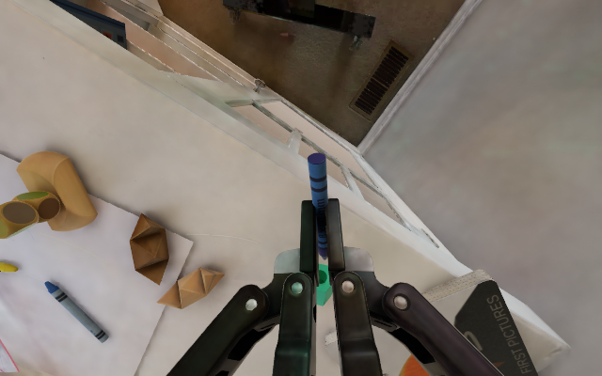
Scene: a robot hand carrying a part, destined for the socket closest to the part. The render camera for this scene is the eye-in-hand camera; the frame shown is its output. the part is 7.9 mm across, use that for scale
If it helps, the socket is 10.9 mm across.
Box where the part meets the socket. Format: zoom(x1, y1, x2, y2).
zoom(260, 210, 360, 310)
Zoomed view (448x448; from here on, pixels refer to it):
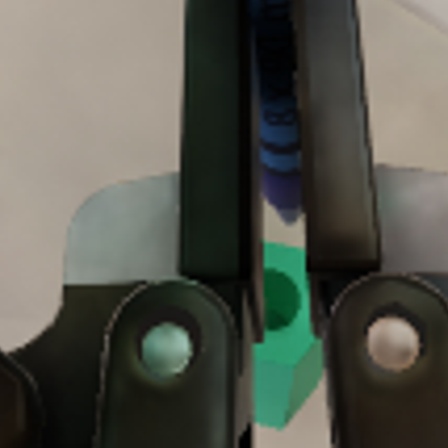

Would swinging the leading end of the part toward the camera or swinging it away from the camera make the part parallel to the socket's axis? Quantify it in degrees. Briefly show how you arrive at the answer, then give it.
Leading end at (290, 218)
50 mm back along its center line: (273, 10)
If it were straight, that would be at (312, 46)
The difference has a component of 33.5 px away from the camera
At about 7.29 px/mm, that's 33.5 / 7.29 = 4.6 mm
Its tail end leans asin(4.6 / 50) = 5° that way, so its leading end points toward the camera
So: 5° away

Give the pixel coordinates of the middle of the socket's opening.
(270, 299)

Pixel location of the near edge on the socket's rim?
(266, 330)

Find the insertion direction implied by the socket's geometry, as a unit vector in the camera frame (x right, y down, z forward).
[0.03, 0.62, 0.78]

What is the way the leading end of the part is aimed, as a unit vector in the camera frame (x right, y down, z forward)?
[0.11, 0.70, 0.71]

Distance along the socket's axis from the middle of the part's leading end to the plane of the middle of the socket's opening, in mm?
36.2 mm

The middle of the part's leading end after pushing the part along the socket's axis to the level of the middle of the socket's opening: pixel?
(279, 298)
